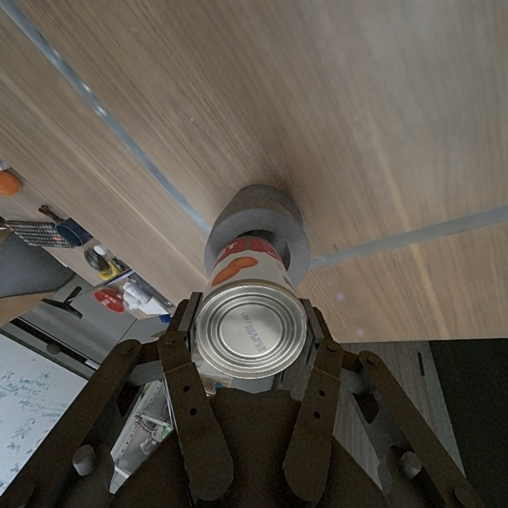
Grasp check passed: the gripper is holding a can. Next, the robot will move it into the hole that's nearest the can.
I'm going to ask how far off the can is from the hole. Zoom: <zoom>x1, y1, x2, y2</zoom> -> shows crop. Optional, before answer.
<zoom>160, 200, 360, 400</zoom>
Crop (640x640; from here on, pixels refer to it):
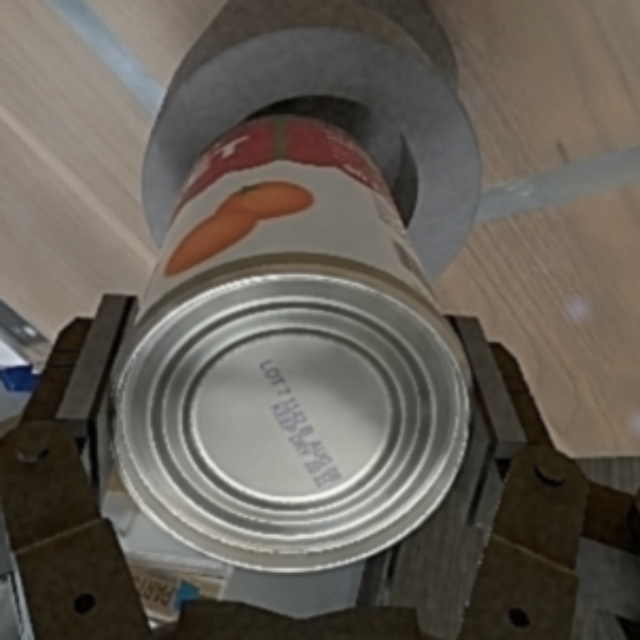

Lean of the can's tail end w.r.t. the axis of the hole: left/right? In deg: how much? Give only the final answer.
0°

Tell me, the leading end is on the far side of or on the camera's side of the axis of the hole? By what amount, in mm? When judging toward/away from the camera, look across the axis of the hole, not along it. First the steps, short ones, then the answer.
Leading end at (285, 216), hole at (313, 195)
Gap along the axis ≈ 5.0 mm
Pushed straight in, it lands at (284, 208)
Its miss has a component of 10.1 px away from the camera
Scale that way ≈ 2.74 px/mm
Offset = 10.1 / 2.74 = 3.7 mm
Answer: far side, 3.7 mm

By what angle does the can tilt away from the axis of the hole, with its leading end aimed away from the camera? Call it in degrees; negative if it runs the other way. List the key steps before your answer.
Leading end at (285, 216)
50 mm back along its center line: (287, 293)
If it were straight, that would be at (290, 313)
The difference has a component of 18.7 px towards the camera
At about 3.28 px/mm, that's 18.7 / 3.28 = 5.7 mm
Its tail end leans asin(5.7 / 50) = 7° that way, so its leading end points away from the camera
Answer: 7
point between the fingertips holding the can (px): (288, 338)
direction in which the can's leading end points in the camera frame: [-0.03, -0.33, 0.94]
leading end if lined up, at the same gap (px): (314, 203)
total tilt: 7°
